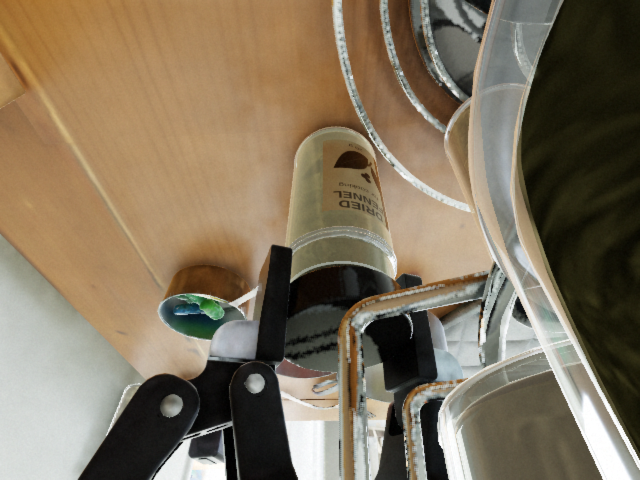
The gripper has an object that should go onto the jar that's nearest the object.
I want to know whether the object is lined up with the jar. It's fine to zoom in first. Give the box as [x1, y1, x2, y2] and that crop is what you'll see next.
[220, 170, 440, 390]
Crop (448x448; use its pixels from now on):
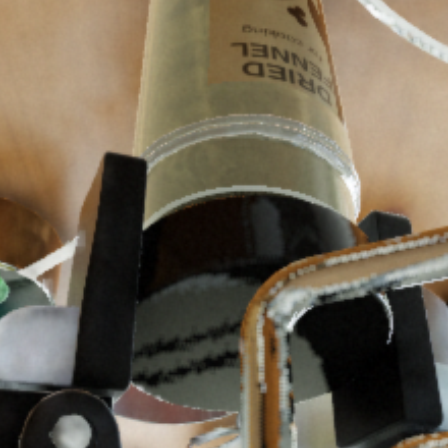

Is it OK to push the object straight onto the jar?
No. Tilt the object's back end 4 deg to the left, pivoting on its leading end. Then guide it straight on.
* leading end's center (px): [244, 283]
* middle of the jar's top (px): [244, 261]
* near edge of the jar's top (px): [242, 184]
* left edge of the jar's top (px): [129, 265]
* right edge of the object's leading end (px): [375, 272]
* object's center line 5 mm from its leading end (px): [247, 308]
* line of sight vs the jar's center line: 55 deg
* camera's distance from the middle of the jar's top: 12.4 cm
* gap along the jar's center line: 4.2 mm
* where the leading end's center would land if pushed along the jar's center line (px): [243, 262]
